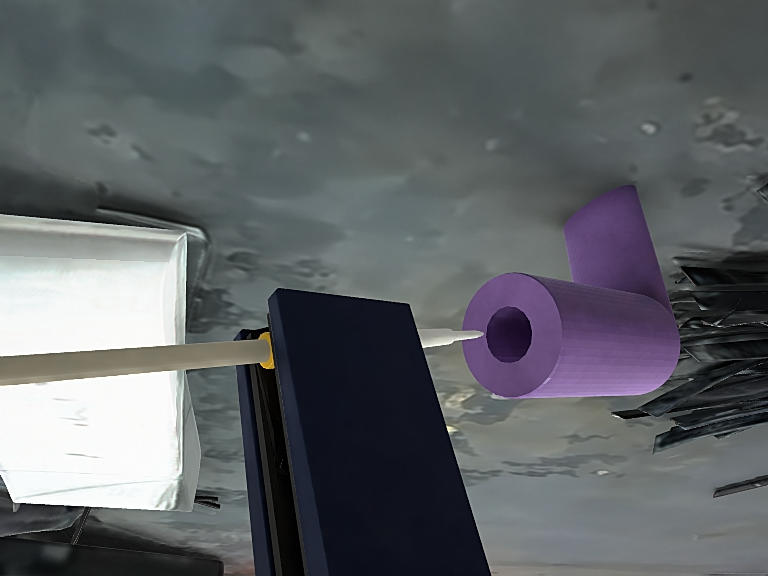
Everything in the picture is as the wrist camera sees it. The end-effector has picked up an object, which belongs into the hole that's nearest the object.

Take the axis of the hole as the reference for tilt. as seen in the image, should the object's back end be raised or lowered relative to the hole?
it should be raised.
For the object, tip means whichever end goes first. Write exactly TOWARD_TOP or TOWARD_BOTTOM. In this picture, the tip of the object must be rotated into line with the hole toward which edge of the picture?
TOWARD_BOTTOM
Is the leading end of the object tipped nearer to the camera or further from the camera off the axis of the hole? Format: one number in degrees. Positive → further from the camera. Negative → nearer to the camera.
-3
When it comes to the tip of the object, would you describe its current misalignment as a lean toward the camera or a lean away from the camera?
Toward
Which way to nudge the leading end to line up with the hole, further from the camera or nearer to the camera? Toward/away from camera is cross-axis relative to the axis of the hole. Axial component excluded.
nearer
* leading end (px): (482, 333)
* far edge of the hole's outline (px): (486, 333)
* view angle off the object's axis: 43 deg
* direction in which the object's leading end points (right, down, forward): [0.78, -0.01, 0.63]
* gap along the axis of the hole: 2.4 mm
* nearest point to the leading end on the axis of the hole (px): (501, 334)
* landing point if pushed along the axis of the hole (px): (489, 334)
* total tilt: 7 deg
